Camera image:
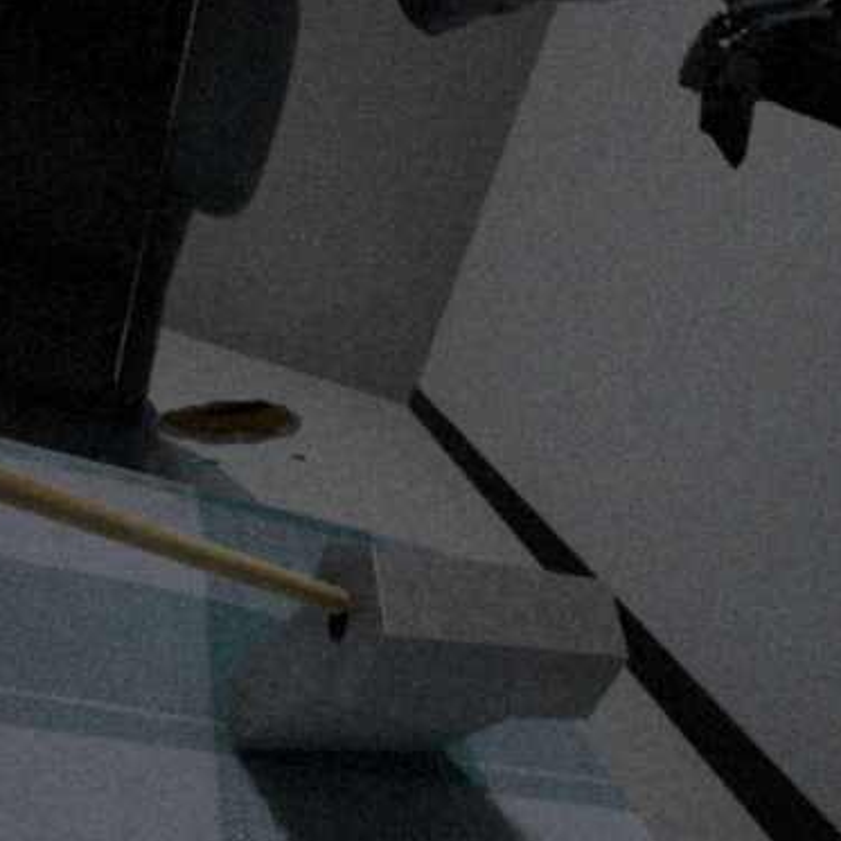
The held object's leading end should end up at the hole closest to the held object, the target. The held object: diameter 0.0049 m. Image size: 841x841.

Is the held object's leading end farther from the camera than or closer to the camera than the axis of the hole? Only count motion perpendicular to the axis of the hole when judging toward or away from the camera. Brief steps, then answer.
Leading end at [342, 603], hole at [337, 622]
Gap along the axis ≈ 0.4 mm
Pushed straight in, it lands at [344, 603]
Its miss has a component of 4.9 px closer to the camera
Scale that way ≈ 2.55 px/mm
Offset = 4.9 / 2.55 = 1.9 mm
So: closer
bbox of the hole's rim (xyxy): [328, 604, 346, 640]
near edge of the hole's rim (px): [346, 623]
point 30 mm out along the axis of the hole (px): [185, 607]
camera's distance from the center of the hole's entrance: 15.9 cm
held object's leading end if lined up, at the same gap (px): [335, 622]
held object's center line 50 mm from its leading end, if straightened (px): [66, 572]
